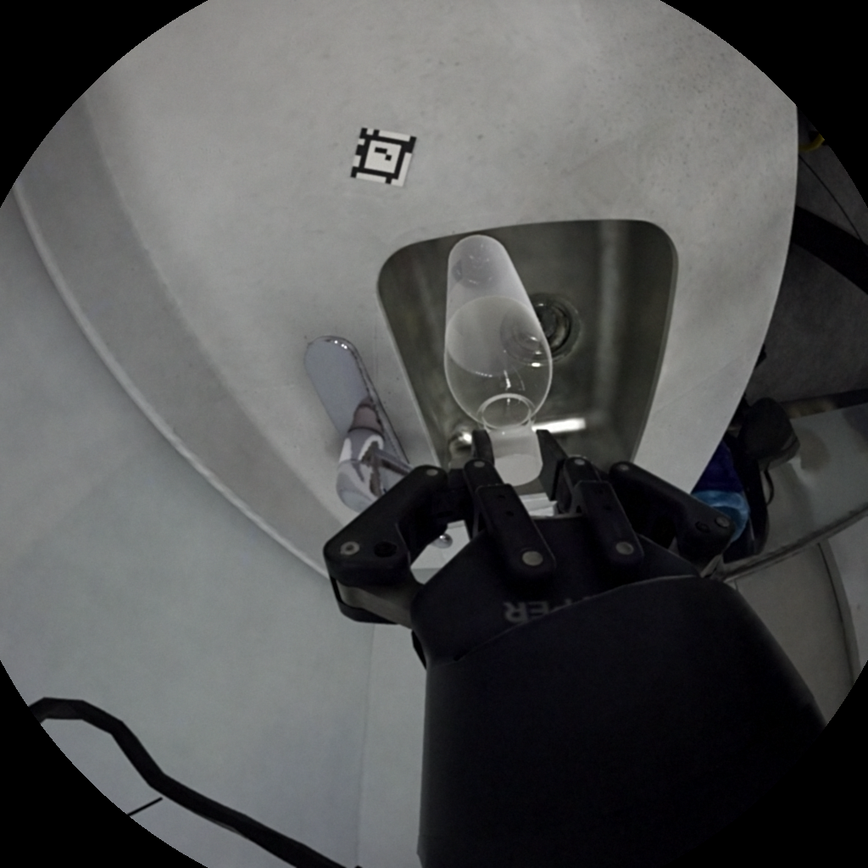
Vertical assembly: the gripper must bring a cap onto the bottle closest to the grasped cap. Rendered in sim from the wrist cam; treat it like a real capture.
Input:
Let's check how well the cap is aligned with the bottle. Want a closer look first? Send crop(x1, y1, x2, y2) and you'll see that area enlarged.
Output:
crop(440, 360, 560, 480)
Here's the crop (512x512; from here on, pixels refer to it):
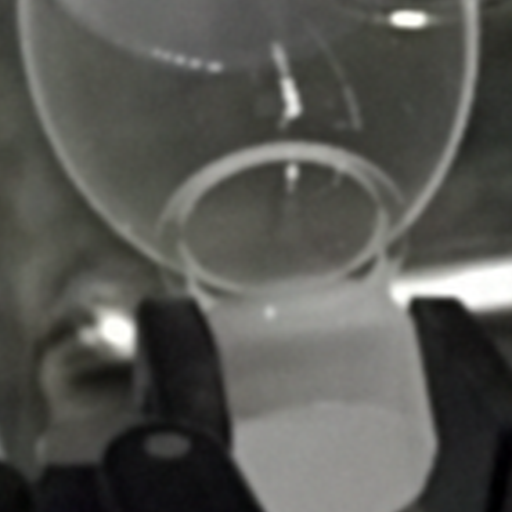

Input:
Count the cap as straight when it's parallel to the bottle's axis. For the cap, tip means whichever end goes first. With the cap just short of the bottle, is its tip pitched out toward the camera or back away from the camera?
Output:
Out toward the camera

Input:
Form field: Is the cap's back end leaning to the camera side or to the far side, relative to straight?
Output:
The back end leans 5° to the far side.

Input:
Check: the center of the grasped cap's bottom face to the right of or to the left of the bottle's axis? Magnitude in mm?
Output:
0 mm

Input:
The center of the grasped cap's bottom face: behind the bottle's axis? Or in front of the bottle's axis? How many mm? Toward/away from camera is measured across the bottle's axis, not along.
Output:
0 mm
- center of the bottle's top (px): [284, 250]
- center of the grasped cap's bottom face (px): [297, 354]
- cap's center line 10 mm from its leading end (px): [306, 422]
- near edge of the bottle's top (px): [269, 155]
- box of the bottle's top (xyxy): [157, 153, 408, 335]
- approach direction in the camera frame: [0.05, -0.74, 0.67]
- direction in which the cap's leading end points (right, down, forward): [0.02, -0.79, 0.62]
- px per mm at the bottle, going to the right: 7.6
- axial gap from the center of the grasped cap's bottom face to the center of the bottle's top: 18 mm
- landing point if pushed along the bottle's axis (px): [283, 250]
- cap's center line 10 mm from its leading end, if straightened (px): [305, 419]
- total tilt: 5°
